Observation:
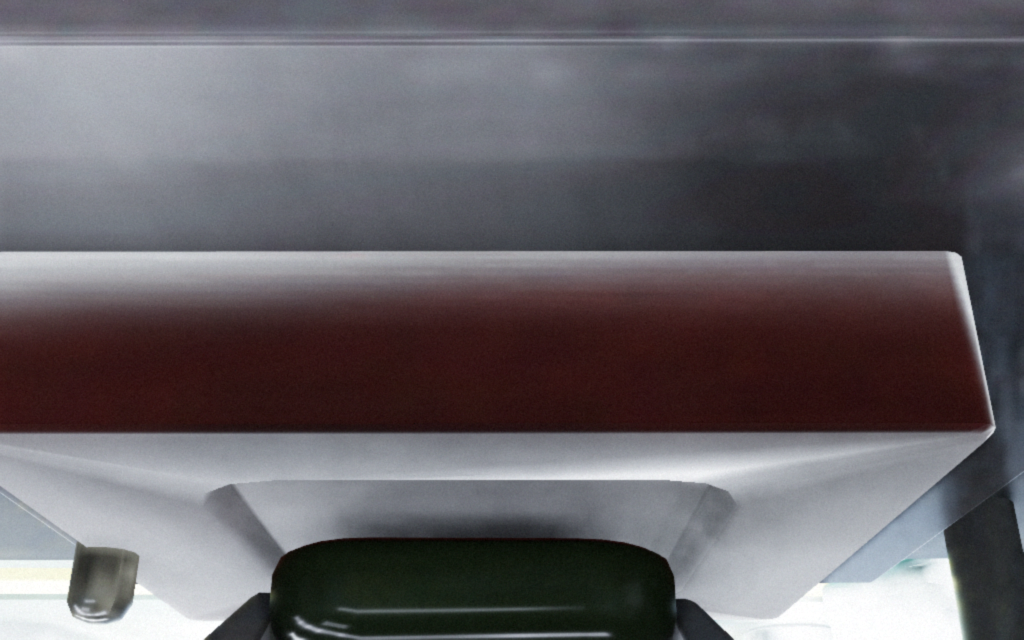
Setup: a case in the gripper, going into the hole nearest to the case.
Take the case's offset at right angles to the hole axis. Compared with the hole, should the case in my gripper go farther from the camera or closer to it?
It should go closer to the camera.
